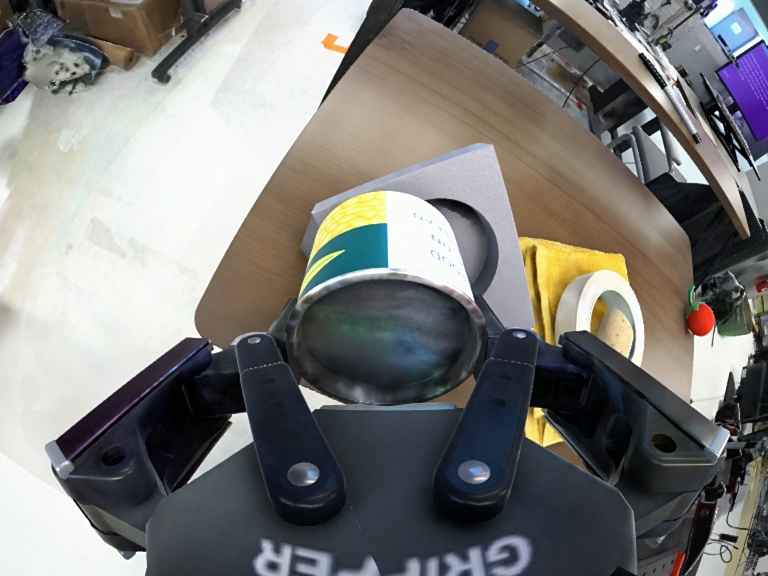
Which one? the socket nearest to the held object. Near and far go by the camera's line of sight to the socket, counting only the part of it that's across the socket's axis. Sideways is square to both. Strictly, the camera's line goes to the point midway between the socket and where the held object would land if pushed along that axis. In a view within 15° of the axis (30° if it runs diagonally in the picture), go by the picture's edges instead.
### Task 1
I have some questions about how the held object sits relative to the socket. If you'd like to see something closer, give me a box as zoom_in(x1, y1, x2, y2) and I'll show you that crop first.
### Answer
zoom_in(180, 0, 640, 460)
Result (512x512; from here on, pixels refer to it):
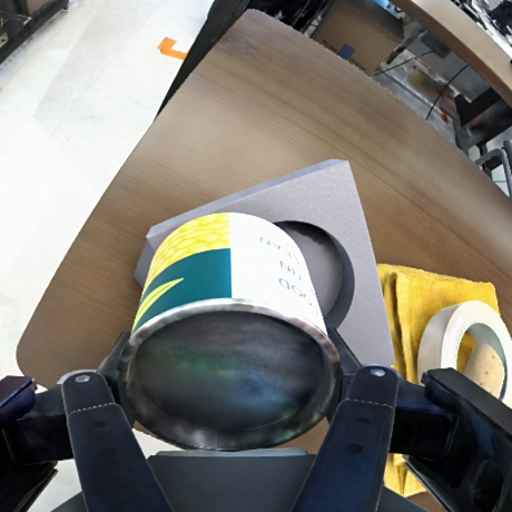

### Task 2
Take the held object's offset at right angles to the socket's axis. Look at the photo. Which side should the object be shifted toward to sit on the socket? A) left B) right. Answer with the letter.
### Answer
B

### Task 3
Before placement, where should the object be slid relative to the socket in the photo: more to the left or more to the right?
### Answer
It should be slid more to the right.

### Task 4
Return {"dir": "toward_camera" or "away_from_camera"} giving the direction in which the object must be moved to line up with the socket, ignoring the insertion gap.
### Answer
{"dir": "away_from_camera"}

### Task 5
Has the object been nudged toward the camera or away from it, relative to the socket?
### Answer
Toward it

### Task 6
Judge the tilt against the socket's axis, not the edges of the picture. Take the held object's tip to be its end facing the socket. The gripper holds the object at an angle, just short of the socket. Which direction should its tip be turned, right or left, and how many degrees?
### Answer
Left, 10 degrees

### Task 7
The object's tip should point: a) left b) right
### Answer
a

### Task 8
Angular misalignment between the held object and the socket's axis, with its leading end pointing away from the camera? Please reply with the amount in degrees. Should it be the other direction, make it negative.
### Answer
-12

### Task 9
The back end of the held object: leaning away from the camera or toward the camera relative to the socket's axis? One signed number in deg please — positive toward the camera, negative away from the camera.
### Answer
-12
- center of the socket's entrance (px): [287, 291]
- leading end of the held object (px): [228, 285]
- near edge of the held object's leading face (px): [191, 220]
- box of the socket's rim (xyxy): [215, 220, 354, 354]
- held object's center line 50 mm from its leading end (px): [229, 379]
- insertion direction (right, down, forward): [-0.08, -0.41, 0.91]
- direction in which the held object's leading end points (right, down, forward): [0.00, -0.63, 0.78]
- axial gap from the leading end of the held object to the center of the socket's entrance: 13 mm
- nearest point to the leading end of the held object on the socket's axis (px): [294, 302]
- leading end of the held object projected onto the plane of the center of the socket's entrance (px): [225, 275]
